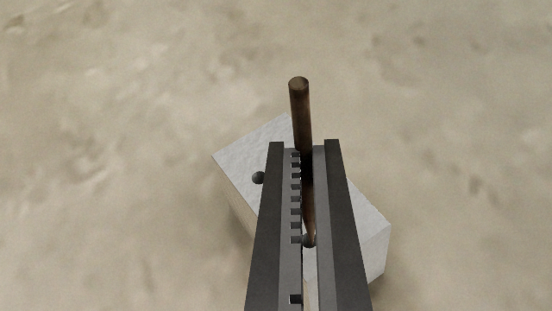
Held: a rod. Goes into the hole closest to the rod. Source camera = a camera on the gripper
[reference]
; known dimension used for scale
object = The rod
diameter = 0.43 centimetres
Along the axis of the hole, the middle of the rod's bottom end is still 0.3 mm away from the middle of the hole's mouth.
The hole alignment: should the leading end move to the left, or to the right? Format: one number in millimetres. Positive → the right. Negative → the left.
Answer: -0.6
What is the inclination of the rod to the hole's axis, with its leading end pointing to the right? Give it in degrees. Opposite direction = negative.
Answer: -1
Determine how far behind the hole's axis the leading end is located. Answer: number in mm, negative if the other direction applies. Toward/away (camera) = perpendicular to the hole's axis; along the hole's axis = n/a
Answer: -1.6
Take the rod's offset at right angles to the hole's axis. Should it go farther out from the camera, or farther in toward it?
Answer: Farther out from the camera, 1.6 mm.
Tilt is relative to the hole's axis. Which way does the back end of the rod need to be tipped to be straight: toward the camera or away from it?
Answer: The back end needs to be tipped toward the camera.
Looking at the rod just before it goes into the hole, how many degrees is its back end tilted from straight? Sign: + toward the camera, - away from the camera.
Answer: -5°
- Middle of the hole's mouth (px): (309, 240)
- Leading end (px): (311, 244)
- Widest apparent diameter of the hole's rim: 17 px
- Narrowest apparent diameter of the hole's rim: 16 px
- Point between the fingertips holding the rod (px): (304, 163)
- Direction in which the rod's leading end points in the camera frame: [0.10, 0.65, 0.75]
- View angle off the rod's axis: 31 degrees
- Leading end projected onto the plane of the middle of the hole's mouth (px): (311, 244)
